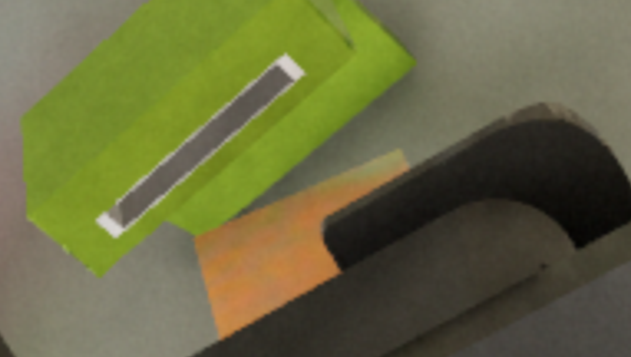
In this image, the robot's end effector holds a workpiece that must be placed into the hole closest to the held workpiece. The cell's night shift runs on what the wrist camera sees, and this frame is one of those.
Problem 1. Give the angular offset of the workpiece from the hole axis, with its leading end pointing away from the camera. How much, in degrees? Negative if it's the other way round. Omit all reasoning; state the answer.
-10
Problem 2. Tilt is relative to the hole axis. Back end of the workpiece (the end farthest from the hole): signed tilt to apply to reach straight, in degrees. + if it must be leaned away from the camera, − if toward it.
-10°
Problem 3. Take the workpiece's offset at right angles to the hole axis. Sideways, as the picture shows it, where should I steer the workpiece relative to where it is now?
Further left
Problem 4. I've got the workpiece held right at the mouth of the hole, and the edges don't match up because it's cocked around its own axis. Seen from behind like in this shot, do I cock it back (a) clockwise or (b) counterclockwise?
b
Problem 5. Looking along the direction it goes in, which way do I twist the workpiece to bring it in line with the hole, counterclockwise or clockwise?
Twist it 17° counterclockwise.
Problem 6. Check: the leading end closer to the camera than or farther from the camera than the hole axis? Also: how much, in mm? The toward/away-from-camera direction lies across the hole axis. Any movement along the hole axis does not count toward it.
11.0 mm farther
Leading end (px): (299, 199)
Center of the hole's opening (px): (198, 148)
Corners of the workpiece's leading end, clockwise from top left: (193, 237), (399, 146), (405, 161), (201, 251)
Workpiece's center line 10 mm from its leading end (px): (314, 244)
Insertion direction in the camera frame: [-0.15, -0.53, 0.84]
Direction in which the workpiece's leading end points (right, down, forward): [-0.19, -0.66, 0.73]
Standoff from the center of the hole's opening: 3.3 mm
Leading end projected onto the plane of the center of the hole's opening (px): (295, 188)
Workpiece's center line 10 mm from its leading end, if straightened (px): (311, 234)
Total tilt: 10 degrees
